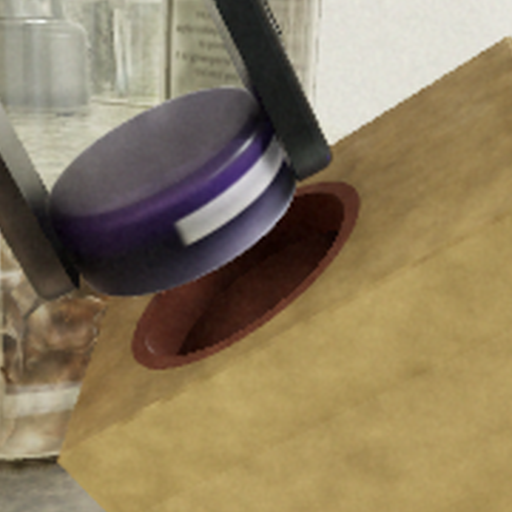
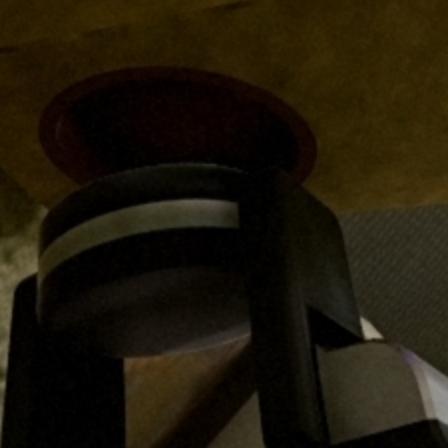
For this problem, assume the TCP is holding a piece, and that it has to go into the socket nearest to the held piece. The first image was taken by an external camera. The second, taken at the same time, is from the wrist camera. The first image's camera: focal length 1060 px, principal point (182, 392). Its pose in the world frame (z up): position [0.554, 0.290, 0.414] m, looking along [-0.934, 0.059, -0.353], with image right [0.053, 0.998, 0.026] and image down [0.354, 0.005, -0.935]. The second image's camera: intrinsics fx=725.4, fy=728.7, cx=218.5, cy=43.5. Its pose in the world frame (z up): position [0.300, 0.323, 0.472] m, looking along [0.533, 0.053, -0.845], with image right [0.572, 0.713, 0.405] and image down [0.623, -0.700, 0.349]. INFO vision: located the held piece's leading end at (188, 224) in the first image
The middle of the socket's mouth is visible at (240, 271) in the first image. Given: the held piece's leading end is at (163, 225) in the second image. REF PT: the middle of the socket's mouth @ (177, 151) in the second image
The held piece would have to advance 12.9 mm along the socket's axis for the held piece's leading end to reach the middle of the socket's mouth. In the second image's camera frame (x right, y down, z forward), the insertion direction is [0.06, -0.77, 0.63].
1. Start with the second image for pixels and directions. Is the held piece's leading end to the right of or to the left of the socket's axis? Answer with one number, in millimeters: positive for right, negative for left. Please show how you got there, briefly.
Leading end at (163, 225), socket at (177, 151)
Gap along the axis ≈ 12.9 mm
Pushed straight in, it lands at (171, 157)
Its miss has a component of 5.3 px left
Scale that way ≈ 5.72 px/mm
Offset = 5.3 / 5.72 = 0.9 mm
Final answer: -0.9
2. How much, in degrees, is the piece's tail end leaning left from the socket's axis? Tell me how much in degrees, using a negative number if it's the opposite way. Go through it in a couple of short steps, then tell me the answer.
Leading end at (163, 225)
10 mm back along its center line: (169, 284)
If it were straight, that would be at (156, 285)
The difference has a component of 13.0 px right
At about 6.42 px/mm, that's 13.0 / 6.42 = 2.0 mm
Its tail end leans asin(2.0 / 10) = 12° that way, so its leading end points left
Final answer: -12
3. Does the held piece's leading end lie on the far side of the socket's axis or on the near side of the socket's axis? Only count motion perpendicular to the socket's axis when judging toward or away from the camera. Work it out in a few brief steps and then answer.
The second image: leading end at (163, 225), socket at (177, 151)
The first image: leading end at (188, 224), socket at (240, 271)
Let g be the gap along the axis, d the offset away from the second image's camera, and s the offset to the right in the second image
s ≈ -0.9 mm
In the second image it looks 12.2 mm out along the axis: 0.86 g + 0.51 d = 12.2
In the first image it looks 11.8 mm out along the axis: 0.93 g - 0.25 d - 0.26 s = 11.8
Solving: g = 13.0 mm, d = 2.0 mm
Final answer: Far side
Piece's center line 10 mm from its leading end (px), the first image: (162, 174)
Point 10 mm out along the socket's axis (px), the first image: (207, 228)
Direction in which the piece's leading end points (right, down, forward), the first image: [0.43, 0.73, 0.53]
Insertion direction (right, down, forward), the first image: [0.59, 0.69, 0.41]
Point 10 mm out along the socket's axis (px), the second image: (171, 204)
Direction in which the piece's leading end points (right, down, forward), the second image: [-0.14, -0.76, 0.63]
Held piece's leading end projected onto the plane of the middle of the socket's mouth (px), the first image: (231, 280)
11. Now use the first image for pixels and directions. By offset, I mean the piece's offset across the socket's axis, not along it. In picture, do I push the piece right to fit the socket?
Yes
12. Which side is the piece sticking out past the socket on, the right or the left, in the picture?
left
